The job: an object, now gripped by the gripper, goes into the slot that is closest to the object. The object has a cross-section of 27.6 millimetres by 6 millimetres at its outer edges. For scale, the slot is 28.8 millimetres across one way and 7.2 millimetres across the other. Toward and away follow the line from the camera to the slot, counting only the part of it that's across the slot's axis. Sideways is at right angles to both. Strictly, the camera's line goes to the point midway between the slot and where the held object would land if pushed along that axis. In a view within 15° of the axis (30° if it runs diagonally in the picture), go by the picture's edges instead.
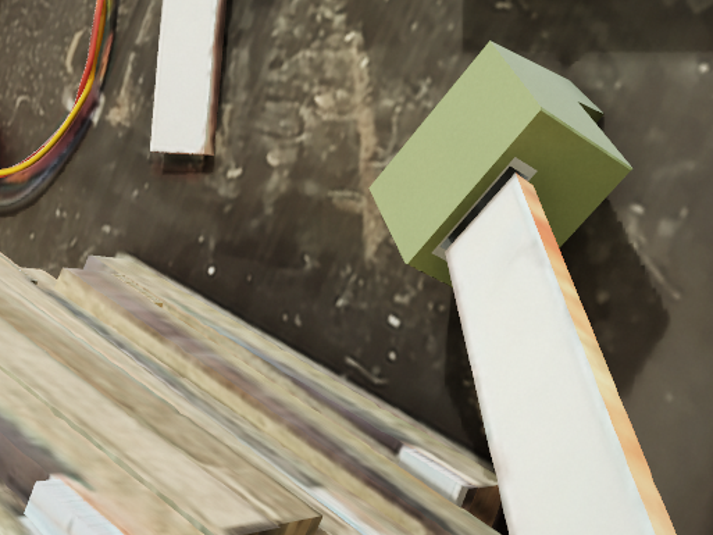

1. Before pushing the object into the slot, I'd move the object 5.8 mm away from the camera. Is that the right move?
No. Tilt the object's tail end 6° right and 14° away from the camera, pivoting on its leading end. Then make that move, and slide it straight in.

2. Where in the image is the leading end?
[488, 219]

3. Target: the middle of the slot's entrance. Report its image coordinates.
[483, 212]

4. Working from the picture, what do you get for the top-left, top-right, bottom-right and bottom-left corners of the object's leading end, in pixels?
[515, 172], [533, 185], [462, 263], [444, 251]

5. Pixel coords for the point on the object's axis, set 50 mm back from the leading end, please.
[520, 322]

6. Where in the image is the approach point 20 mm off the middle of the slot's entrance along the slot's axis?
[510, 256]

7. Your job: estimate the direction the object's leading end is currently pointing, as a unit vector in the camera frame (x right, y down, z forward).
[-0.05, -0.49, 0.87]

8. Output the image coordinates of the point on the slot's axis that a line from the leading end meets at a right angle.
[496, 233]

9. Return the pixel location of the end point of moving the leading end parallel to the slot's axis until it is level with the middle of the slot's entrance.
[475, 197]
